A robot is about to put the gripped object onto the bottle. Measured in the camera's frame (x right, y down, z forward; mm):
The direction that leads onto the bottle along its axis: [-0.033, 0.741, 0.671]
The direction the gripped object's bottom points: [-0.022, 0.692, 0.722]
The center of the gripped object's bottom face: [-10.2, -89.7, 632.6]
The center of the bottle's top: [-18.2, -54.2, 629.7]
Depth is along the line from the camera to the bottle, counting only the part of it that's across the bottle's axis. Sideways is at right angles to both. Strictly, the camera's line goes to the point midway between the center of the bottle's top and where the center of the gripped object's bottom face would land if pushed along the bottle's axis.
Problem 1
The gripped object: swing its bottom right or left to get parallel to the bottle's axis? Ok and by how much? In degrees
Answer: left, 0.7°

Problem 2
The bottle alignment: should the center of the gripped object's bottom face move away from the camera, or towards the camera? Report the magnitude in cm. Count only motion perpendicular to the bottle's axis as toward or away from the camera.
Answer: towards, 2.59 cm

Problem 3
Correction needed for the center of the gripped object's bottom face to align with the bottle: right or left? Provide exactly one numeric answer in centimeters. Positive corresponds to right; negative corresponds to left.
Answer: -0.73

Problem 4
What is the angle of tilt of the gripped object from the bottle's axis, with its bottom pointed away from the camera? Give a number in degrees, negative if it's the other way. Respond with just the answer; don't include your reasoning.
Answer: 4.0
